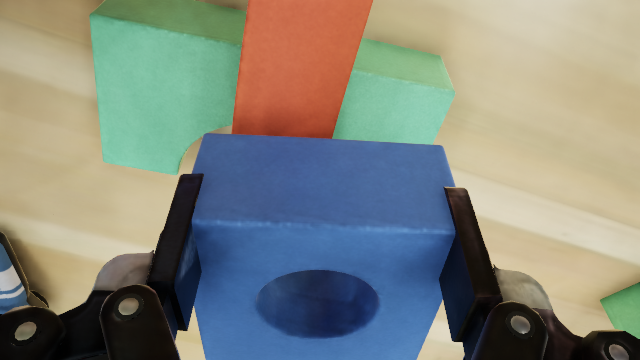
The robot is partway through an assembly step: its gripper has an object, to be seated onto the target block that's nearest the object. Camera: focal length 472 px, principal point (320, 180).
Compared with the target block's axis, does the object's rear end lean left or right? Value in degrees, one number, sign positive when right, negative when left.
1
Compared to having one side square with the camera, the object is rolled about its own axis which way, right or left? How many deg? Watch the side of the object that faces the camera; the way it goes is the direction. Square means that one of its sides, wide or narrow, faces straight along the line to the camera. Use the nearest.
right, 3 deg
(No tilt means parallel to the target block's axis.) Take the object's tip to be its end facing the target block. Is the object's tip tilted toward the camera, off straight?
Yes.
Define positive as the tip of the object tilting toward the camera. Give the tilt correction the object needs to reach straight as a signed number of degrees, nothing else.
-3
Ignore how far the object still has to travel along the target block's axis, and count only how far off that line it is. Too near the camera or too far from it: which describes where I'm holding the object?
Too far from it.
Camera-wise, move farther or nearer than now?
Nearer
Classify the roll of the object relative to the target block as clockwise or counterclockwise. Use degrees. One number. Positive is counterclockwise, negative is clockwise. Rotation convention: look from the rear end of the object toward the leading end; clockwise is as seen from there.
8
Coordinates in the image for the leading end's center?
(317, 218)
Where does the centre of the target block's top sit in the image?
(277, 161)
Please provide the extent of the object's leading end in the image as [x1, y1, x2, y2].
[202, 130, 445, 282]
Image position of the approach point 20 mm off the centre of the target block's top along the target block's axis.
(272, 196)
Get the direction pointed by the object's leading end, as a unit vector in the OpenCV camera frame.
[0.00, -0.68, 0.74]
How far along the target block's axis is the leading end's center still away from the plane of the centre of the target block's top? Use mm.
17.4 mm
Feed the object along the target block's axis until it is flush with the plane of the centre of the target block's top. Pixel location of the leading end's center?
(318, 187)
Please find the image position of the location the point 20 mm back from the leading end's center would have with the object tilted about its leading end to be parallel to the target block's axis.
(316, 260)
